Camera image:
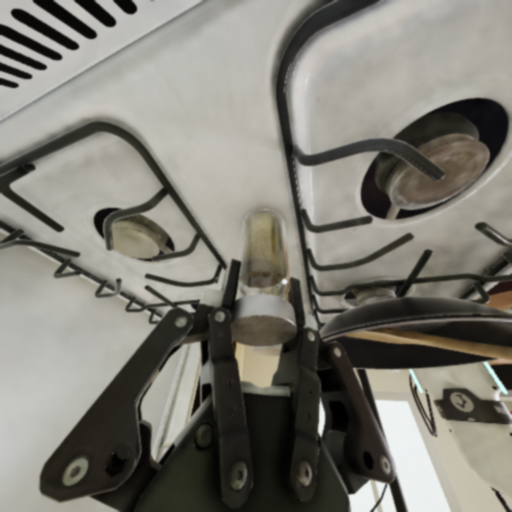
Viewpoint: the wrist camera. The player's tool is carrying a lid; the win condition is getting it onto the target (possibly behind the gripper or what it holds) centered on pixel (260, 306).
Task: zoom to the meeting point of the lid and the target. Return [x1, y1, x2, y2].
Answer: [200, 260, 320, 380]
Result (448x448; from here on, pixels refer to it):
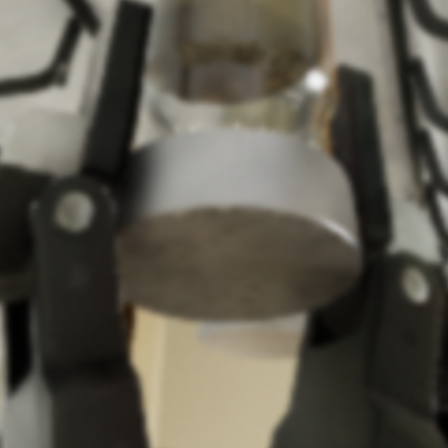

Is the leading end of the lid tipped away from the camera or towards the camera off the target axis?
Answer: away

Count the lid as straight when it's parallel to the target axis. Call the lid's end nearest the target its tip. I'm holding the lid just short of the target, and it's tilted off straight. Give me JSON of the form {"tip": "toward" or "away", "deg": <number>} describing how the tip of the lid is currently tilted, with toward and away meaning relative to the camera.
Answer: {"tip": "away", "deg": 6}

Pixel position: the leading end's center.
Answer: x=226, y=197

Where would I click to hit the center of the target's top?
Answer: x=227, y=172

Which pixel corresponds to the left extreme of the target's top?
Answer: x=124, y=167

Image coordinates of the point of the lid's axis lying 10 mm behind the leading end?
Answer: x=226, y=251

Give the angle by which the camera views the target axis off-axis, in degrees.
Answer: 65°

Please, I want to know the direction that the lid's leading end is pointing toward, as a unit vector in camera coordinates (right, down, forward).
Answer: [0.01, -0.68, 0.73]

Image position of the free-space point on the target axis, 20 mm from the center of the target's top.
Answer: x=222, y=284

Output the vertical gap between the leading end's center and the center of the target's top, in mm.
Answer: 5.6 mm

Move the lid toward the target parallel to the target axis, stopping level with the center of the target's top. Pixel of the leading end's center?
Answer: x=227, y=168

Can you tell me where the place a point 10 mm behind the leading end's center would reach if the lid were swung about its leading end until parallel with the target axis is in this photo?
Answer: x=223, y=253

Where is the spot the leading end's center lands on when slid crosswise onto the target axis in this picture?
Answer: x=225, y=201

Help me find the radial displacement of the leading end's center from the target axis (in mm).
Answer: 1.8 mm
